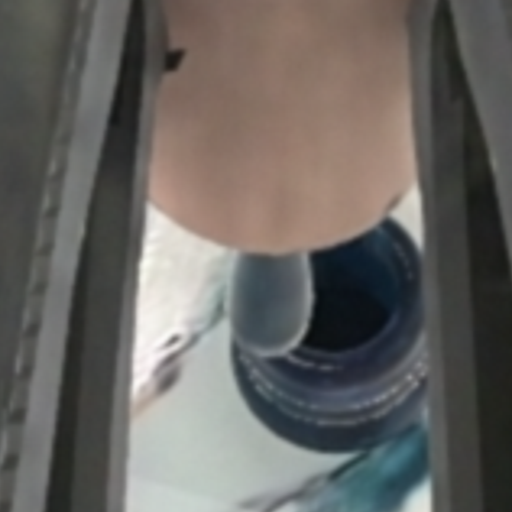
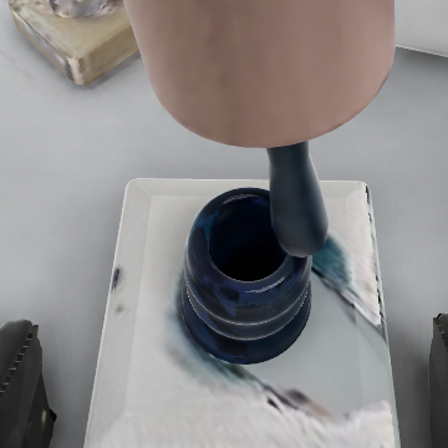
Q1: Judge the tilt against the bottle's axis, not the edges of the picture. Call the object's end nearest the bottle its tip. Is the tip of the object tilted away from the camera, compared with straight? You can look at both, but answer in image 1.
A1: No
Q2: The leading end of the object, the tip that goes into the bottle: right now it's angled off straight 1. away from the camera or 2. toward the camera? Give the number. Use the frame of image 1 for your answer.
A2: 2
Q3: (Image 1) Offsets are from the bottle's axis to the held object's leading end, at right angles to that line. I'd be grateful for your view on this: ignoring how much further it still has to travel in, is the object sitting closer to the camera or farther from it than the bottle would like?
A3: closer
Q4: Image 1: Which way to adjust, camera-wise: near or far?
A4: Far.
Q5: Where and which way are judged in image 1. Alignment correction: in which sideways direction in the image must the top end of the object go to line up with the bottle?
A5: Left
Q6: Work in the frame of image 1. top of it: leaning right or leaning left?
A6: right
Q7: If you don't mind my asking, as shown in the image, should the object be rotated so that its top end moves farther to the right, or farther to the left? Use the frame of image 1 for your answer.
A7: Its top end should move 4° farther to the left.
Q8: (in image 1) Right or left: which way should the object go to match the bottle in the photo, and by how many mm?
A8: Right, 4.1 mm
